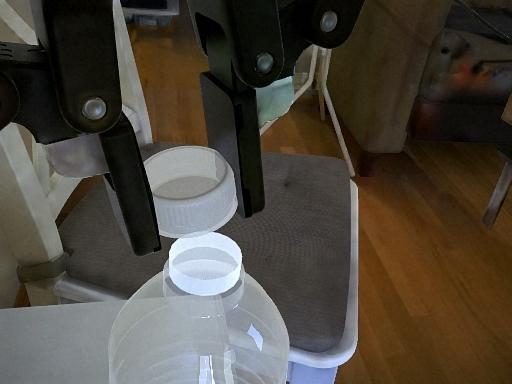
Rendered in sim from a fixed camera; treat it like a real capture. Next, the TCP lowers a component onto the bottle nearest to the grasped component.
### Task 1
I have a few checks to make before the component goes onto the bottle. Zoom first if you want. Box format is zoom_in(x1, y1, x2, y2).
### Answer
zoom_in(90, 140, 310, 360)
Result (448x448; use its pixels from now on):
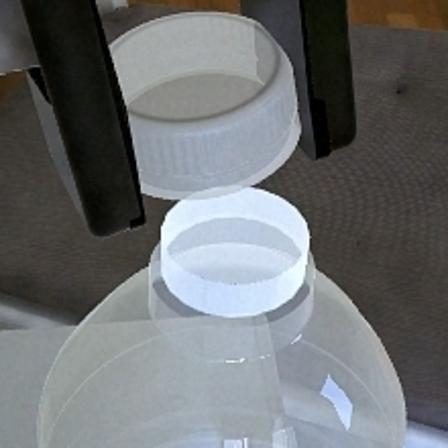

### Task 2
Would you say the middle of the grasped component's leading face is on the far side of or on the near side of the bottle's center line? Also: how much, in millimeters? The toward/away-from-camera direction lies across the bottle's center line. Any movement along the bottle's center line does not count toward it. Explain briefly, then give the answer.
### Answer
Bottom at (201, 130), bottle at (235, 231)
Gap along the axis ≈ 17.1 mm
Pushed straight on, it lands at (197, 223)
Its miss has a component of 6.4 px to the far side
Scale that way ≈ 4.49 px/mm
Offset = 6.4 / 4.49 = 1.4 mm
So: Far side, 1.4 mm

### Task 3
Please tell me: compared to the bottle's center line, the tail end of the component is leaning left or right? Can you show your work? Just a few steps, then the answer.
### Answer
Bottom at (201, 130)
10 mm back along its center line: (192, 72)
If it were straight, that would be at (203, 68)
The difference has a component of 10.9 px left
At about 7.62 px/mm, that's 10.9 / 7.62 = 1.4 mm
Its tail end leans asin(1.4 / 10) = 8° that way, so its bottom points right
So: Left

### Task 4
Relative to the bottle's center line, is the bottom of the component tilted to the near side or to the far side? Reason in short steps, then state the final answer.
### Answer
If it were straight, the component would be seen about 54° from end-on
It's seen about 50° from end-on
Its tail end leans 54 - 50 = 4° to the near side, so its bottom points to the far side
So: Far side

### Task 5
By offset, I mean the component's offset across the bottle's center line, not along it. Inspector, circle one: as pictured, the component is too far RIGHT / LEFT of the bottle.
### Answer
Left

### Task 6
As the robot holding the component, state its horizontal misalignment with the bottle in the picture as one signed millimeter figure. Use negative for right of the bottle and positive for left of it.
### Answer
+5.6 mm

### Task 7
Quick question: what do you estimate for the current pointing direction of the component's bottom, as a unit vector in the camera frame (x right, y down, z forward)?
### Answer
[0.03, 0.77, 0.64]

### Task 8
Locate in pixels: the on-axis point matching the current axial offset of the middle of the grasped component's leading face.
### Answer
(241, 137)
